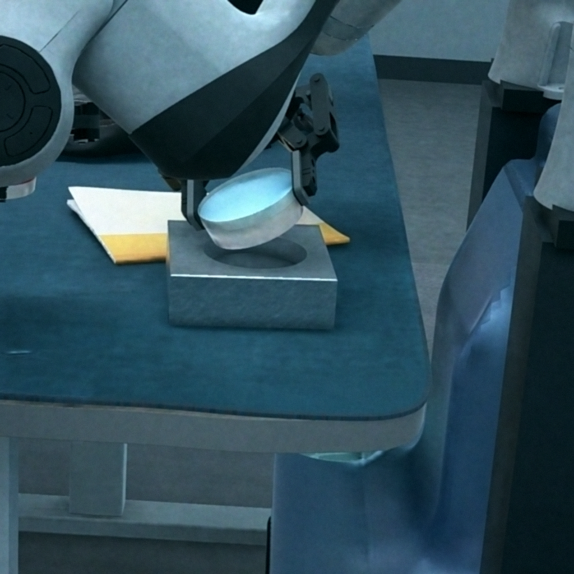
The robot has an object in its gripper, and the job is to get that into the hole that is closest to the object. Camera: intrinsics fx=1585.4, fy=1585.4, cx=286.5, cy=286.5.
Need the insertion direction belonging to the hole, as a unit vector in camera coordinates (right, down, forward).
[-0.06, 0.94, 0.35]

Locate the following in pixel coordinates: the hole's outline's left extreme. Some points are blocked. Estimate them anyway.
(202, 247)

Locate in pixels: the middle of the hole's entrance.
(255, 250)

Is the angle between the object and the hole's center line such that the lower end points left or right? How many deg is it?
Right, 23°

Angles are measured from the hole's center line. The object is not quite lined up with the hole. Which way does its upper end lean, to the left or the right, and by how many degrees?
To the left, 23°

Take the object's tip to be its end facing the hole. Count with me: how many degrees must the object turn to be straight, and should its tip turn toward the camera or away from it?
8 degrees, toward the camera.

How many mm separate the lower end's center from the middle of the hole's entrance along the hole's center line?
22 mm

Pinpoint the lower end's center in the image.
(258, 224)

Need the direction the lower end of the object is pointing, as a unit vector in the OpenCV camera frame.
[0.33, 0.83, 0.45]

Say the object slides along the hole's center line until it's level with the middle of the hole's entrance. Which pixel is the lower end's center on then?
(256, 251)

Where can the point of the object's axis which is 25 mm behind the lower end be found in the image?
(247, 195)

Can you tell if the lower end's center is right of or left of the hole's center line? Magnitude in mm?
Right, 1 mm

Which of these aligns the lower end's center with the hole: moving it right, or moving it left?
Left

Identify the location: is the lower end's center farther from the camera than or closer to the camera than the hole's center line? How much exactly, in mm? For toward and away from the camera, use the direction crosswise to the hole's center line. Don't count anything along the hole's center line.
Can't tell exactly from this view: somewhere between 6 mm closer and 4 mm farther. A closer look or another angle would help.
